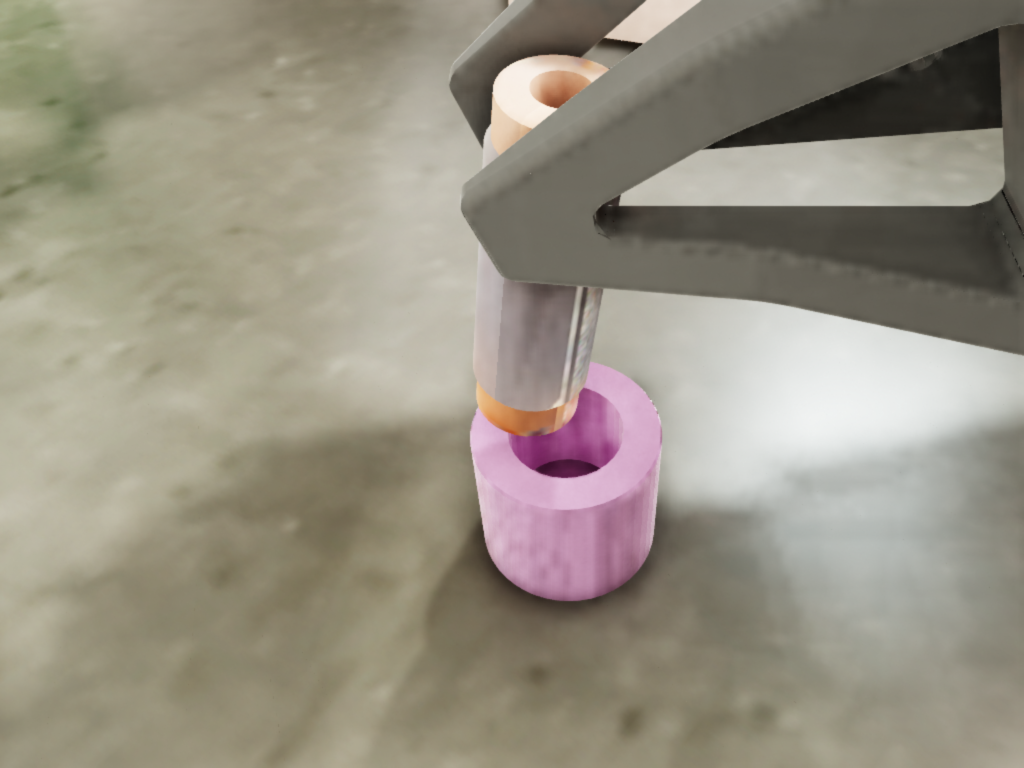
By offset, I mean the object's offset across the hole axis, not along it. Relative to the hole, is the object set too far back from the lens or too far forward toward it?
Too far forward toward the lens, 1.6 mm.

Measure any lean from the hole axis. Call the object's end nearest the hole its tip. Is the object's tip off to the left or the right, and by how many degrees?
The left, 7°

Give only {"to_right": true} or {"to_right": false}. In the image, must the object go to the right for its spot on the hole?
{"to_right": true}

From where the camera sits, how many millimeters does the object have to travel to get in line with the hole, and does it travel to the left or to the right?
6.1 mm, to the right
